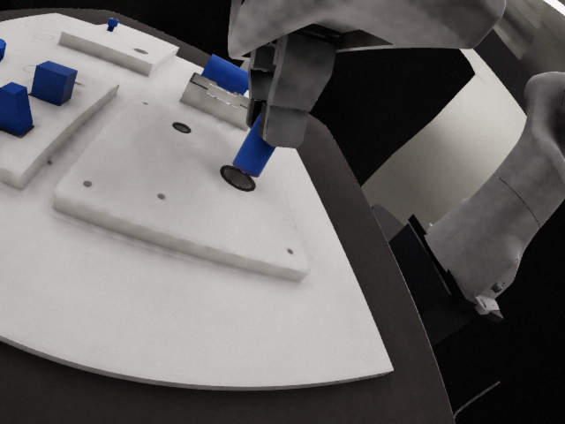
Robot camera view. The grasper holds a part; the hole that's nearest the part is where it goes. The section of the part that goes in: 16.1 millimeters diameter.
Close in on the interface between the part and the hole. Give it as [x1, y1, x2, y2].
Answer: [200, 120, 300, 220]
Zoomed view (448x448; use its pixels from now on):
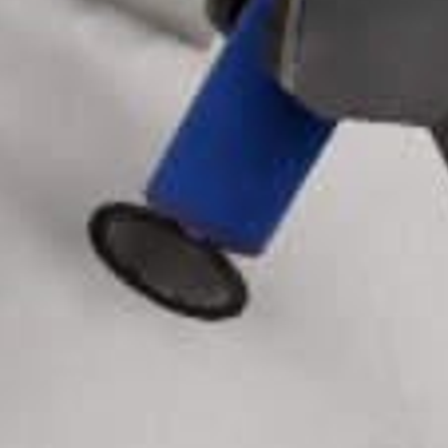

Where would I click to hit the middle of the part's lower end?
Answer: (201, 225)

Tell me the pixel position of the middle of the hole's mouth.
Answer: (170, 259)

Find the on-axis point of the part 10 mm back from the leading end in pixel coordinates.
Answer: (242, 151)

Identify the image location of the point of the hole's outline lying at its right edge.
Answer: (230, 296)

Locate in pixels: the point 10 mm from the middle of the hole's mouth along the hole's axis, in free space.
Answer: (210, 195)

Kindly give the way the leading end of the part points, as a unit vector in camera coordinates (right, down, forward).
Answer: [-0.50, 0.83, 0.27]

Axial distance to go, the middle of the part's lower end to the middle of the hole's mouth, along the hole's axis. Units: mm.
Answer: 7 mm

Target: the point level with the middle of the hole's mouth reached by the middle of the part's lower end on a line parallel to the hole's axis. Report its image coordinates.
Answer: (173, 269)

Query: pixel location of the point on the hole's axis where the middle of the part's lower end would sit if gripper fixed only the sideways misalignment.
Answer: (197, 215)

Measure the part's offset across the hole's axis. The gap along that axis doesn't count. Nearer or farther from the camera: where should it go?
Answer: farther

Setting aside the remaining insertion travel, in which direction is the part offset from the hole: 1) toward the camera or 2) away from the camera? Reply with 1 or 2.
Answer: 1

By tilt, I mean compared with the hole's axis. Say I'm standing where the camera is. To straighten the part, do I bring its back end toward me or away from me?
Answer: Toward
